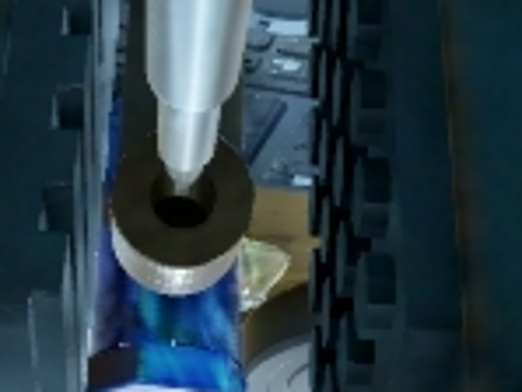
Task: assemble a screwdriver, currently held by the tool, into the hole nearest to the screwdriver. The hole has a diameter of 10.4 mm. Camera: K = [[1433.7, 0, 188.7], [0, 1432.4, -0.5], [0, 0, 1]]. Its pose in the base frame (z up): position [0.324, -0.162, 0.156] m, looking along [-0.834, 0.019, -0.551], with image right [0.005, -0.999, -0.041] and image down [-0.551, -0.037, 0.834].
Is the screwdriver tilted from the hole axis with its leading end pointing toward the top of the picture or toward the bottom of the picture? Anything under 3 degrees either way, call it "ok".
Down
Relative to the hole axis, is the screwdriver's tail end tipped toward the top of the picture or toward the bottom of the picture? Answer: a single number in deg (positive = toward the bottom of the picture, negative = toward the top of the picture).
-4.3
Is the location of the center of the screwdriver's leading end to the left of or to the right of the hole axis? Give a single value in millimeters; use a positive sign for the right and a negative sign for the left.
-0.7
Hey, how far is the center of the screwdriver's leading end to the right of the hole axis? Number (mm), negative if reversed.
-0.7
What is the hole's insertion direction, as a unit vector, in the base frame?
[-0.97, 0.05, -0.24]
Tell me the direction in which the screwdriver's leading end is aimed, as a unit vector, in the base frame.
[-0.99, 0.03, -0.17]
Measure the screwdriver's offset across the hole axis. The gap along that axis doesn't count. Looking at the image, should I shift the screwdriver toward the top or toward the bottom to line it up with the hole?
Shift it toward the top of the image.
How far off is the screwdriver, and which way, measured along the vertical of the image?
1.5 mm toward the bottom
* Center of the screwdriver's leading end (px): (182, 183)
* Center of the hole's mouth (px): (183, 195)
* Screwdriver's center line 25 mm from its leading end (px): (187, 128)
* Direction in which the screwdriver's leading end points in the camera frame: [-0.03, 0.40, 0.91]
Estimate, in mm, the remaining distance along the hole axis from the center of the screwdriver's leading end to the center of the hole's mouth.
Can't tell exactly from nearly end-on: about 8 to 31 mm. A side view would settle it.
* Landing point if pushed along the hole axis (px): (178, 205)
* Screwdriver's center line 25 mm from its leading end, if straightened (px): (190, 142)
